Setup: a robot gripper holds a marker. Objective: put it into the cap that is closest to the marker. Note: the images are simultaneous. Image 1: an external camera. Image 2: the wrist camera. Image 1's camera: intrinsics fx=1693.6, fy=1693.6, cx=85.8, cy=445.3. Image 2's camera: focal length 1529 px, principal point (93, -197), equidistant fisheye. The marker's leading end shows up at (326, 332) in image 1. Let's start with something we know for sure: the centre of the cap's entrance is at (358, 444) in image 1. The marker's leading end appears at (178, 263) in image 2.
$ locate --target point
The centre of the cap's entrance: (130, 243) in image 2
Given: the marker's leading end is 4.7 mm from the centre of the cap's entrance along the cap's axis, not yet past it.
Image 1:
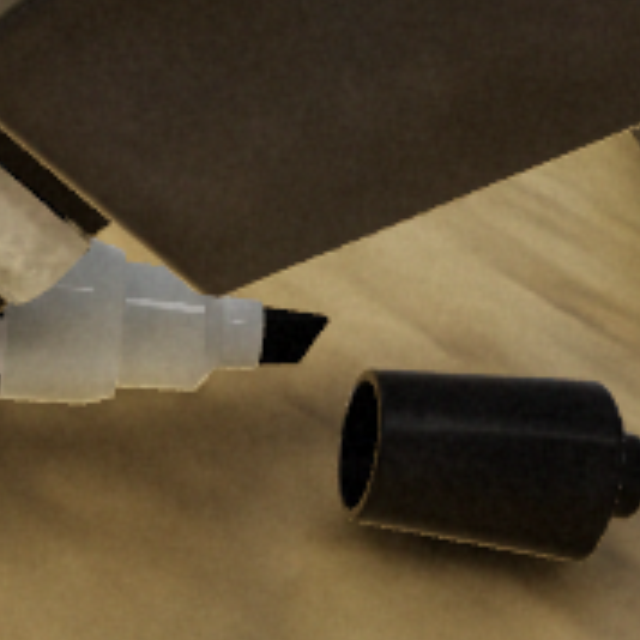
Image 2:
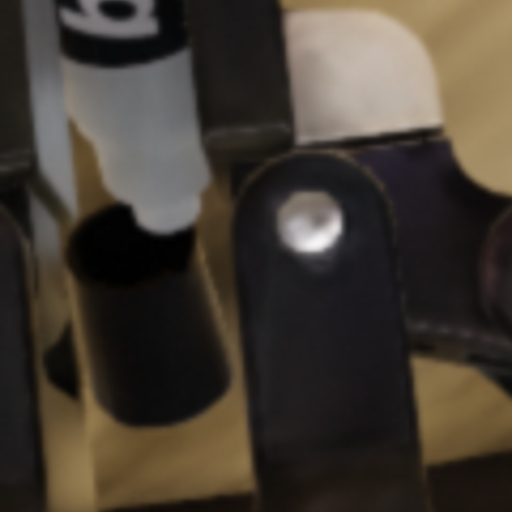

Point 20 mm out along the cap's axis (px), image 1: (161, 420)
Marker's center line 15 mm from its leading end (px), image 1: (176, 320)
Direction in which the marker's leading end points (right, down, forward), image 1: [1.00, 0.08, 0.06]
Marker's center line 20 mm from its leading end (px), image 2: (151, 120)
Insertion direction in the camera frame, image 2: [0.18, 0.87, 0.47]
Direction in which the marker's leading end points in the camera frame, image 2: [0.17, 0.89, 0.42]
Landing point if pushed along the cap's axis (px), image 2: (184, 292)
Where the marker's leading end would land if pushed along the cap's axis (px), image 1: (371, 337)

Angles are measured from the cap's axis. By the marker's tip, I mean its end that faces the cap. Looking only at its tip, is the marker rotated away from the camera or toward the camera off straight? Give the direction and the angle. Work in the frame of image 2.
Toward the camera, 3.3°

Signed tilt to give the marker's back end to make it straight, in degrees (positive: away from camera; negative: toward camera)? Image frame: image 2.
-3.3°

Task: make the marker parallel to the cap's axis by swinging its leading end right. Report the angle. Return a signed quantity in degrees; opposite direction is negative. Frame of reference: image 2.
1.1

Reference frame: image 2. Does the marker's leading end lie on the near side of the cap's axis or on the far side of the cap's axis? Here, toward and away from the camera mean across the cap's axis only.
Near side

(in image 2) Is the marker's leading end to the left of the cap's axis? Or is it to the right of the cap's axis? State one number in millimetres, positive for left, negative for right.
-5

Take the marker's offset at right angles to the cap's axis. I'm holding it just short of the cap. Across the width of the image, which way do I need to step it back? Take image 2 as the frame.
To the left.
